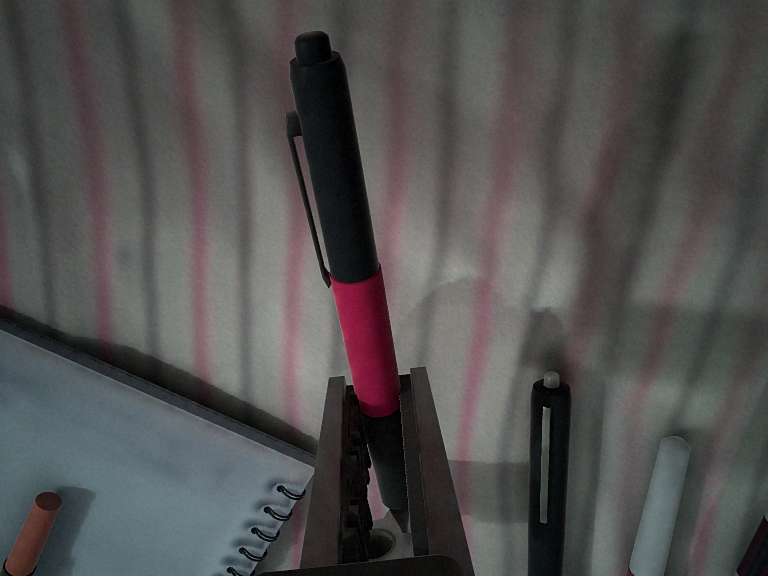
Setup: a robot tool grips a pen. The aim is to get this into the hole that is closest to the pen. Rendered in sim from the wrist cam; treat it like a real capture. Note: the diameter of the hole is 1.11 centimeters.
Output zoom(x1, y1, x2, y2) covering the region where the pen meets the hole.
zoom(360, 416, 520, 576)
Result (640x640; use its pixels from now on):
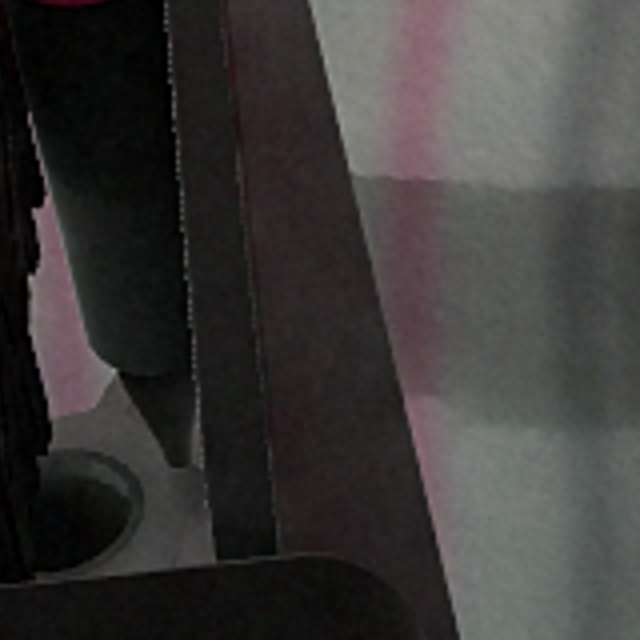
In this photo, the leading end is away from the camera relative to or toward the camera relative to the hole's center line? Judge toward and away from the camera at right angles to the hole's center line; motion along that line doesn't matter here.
away
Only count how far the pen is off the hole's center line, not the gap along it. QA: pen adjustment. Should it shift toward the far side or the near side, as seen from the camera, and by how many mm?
Near side, 2 mm
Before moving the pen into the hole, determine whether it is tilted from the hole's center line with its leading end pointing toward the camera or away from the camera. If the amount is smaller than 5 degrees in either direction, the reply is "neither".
away
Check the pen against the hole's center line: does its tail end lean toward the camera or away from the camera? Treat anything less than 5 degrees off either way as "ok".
toward
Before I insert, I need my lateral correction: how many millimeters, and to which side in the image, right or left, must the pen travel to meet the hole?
10 mm, left
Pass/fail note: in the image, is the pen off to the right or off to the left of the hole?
Off to the right
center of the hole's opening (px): (54, 514)
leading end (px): (178, 455)
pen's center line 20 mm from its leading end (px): (145, 282)
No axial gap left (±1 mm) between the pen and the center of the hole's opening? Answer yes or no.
yes
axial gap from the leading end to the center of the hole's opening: 1 mm
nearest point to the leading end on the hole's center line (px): (52, 507)
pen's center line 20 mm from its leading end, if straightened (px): (131, 224)
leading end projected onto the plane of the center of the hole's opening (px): (180, 463)
